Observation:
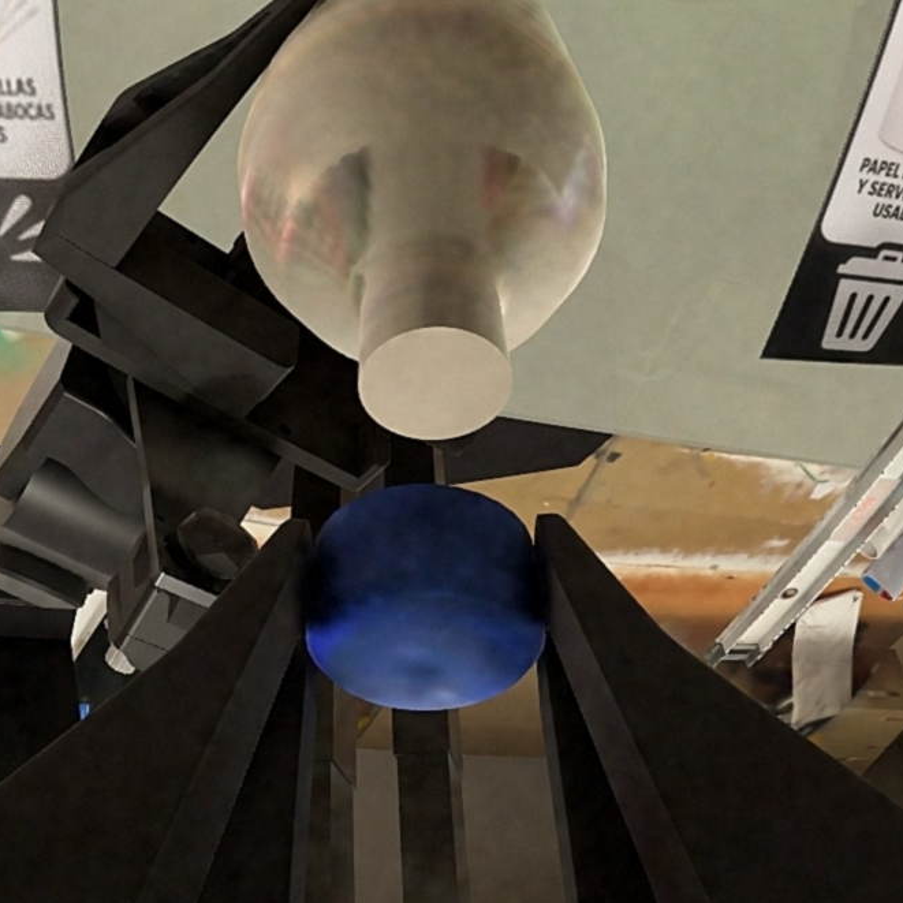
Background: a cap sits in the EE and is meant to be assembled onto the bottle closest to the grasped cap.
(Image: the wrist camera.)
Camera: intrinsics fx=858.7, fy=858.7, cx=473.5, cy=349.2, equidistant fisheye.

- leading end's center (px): (424,560)
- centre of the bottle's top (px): (435,387)
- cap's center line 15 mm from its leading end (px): (426,657)
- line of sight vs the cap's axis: 50°
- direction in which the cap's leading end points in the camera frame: [-0.05, -0.59, 0.81]
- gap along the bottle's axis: 33 mm
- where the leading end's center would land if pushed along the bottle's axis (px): (416,383)
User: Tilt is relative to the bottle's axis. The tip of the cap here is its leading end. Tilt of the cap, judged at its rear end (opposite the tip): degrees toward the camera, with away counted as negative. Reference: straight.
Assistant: 5°
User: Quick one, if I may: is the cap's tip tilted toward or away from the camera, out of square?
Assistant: Away
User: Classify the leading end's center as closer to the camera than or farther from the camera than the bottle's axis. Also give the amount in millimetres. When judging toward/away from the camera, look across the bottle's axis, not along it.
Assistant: closer, 1 mm
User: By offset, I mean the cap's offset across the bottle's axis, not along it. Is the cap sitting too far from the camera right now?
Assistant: No
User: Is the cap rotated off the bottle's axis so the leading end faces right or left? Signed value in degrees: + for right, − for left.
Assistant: 1
